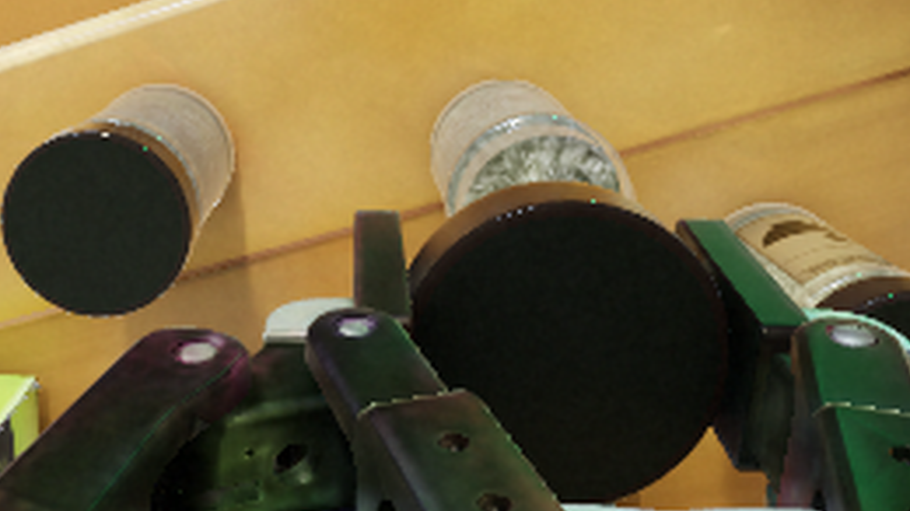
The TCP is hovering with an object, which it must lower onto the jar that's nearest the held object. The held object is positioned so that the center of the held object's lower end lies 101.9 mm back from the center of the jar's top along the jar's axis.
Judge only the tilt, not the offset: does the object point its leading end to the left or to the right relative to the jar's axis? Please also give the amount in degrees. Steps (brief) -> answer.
Leading end at (547, 329)
10 mm back along its center line: (560, 355)
If it were straight, that would be at (559, 354)
The difference has a component of 0.9 px to the right
At about 7.39 px/mm, that's 0.9 / 7.39 = 0.1 mm
Its tail end leans asin(0.1 / 10) = 1° that way, so its leading end points to the left
Answer: Left, 1°
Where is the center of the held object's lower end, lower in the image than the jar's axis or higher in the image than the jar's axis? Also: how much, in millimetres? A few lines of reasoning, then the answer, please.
Leading end at (547, 329), jar at (539, 206)
Gap along the axis ≈ 101.9 mm
Pushed straight on, it lands at (475, 180)
Its miss has a component of 24.6 px toward the top of the picture
Scale that way ≈ 4.09 px/mm
Offset = 24.6 / 4.09 = 6.0 mm
Answer: Higher, 6.0 mm
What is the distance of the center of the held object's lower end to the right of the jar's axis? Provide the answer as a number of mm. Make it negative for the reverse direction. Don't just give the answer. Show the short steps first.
Leading end at (547, 329), jar at (539, 206)
Gap along the axis ≈ 101.9 mm
Pushed straight on, it lands at (475, 180)
Its miss has a component of 64.8 px to the left
Scale that way ≈ 4.23 px/mm
Offset = 64.8 / 4.23 = 15.3 mm
Answer: -15.3
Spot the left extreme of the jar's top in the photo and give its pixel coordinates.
(446, 205)
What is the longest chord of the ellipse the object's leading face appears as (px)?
311 px
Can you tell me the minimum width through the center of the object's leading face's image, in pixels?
286 px
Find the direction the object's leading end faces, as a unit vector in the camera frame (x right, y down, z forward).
[0.04, -0.23, 0.97]
